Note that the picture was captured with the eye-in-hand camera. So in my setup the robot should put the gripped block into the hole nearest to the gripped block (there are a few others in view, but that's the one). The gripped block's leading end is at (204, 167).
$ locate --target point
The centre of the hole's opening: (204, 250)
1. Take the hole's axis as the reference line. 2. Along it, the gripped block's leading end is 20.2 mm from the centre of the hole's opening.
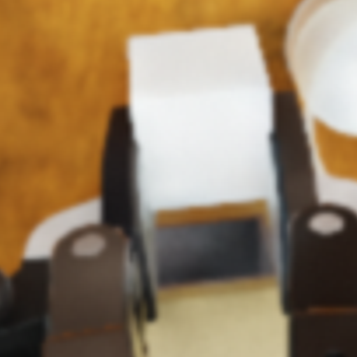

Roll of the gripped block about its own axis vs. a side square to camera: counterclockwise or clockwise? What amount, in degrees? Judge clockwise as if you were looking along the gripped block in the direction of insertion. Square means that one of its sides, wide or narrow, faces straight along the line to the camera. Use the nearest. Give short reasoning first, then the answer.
Across its leading end, its midline runs from (143, 174) to (266, 161)
Square to the camera, that would run from (143, 173) to (266, 162)
So it's rolled about 2° counterclockwise
Answer: Counterclockwise, 2°
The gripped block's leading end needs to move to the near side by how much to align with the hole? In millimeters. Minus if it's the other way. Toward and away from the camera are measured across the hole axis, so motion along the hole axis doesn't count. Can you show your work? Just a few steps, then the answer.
Leading end at (204, 167), hole at (204, 250)
Gap along the axis ≈ 20.2 mm
Pushed straight in, it lands at (212, 258)
Its miss has a component of 8.2 px to the near side
Scale that way ≈ 2.24 px/mm
Offset = 8.2 / 2.24 = 3.7 mm
Answer: -3.7
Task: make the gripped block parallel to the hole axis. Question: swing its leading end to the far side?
No
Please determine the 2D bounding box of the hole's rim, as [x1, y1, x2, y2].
[141, 217, 274, 288]
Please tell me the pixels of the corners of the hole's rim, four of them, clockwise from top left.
(141, 230), (256, 217), (274, 273), (144, 288)
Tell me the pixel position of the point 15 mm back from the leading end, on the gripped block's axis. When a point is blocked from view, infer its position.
(199, 103)
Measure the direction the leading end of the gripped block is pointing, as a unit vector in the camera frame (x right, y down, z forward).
[0.04, 0.77, 0.64]
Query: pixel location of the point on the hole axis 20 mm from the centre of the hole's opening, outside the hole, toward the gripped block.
(196, 162)
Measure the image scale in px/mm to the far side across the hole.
2.2
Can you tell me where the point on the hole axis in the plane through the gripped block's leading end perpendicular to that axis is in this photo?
(196, 161)
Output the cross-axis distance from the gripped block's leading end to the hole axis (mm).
4.0 mm
